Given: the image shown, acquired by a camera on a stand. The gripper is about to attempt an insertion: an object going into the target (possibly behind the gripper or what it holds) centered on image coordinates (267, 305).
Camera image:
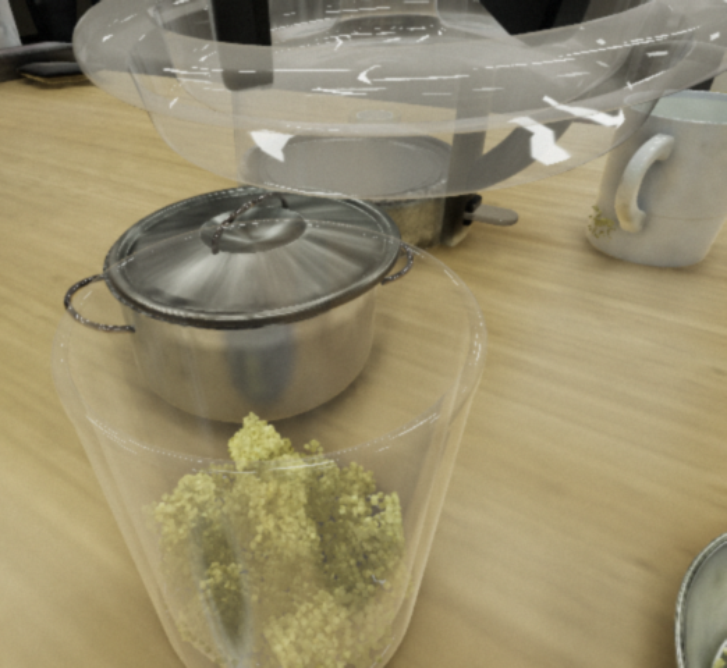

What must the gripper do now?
Tilt the object's top 6° further from the camera, pivoting on its bottom. Shift the object 21.0 mm to the left and 3.8 mm nearer to the camera. Then guide it straight in.
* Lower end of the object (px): (383, 93)
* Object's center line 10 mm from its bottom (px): (386, 25)
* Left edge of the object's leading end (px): (161, 108)
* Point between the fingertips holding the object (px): (381, 48)
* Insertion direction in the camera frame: [0.04, 0.80, 0.60]
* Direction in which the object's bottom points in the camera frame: [0.08, 0.74, 0.67]
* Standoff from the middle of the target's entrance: 39.2 mm
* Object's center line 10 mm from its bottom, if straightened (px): (388, 23)
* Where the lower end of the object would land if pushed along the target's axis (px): (369, 294)
